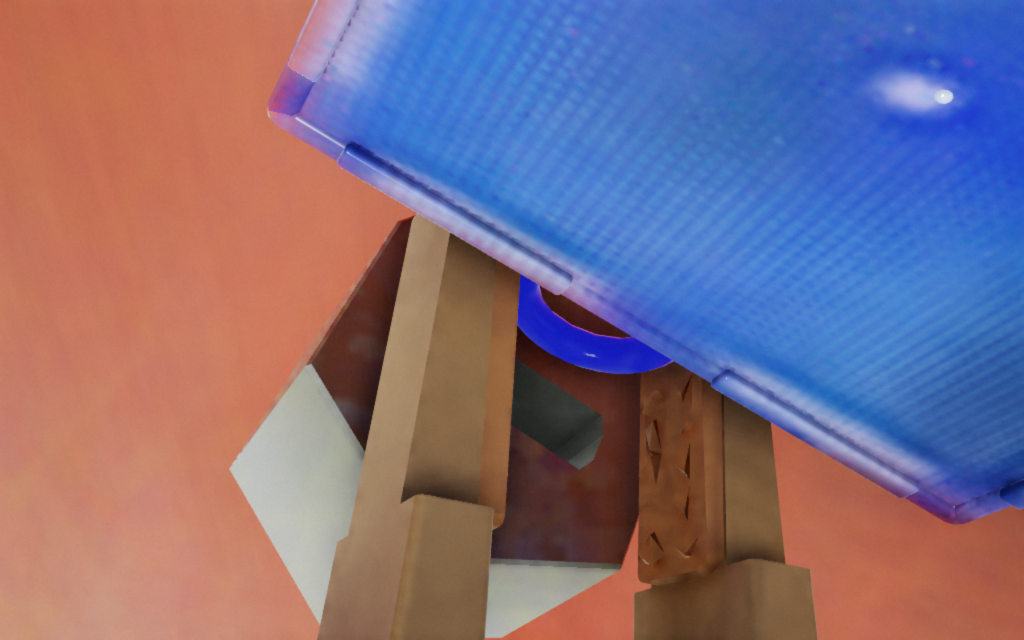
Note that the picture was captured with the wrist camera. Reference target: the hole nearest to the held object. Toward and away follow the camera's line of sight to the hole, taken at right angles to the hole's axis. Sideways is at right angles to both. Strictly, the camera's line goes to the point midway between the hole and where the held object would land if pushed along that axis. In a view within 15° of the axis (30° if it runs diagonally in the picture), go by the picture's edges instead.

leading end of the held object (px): (551, 345)
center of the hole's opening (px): (508, 387)
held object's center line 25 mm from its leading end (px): (674, 236)
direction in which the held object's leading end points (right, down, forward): [-0.44, 0.42, 0.79]
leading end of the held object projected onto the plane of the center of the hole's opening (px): (515, 378)
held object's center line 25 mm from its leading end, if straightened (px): (678, 226)
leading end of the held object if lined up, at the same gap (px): (543, 354)

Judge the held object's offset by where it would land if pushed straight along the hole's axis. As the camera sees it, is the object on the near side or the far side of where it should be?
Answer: the far side

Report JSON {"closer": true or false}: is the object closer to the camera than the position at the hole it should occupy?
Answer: {"closer": false}

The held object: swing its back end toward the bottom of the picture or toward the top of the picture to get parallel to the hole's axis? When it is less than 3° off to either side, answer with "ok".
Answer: ok

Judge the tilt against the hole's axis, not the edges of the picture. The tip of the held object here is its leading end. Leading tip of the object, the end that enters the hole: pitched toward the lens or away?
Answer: Away

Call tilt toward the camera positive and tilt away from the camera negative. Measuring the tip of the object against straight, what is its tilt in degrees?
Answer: -3.1°

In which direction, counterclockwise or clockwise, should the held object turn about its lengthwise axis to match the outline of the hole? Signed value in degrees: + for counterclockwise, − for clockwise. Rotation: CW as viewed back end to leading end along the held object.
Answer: -4.6

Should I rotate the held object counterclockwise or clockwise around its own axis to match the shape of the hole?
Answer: clockwise
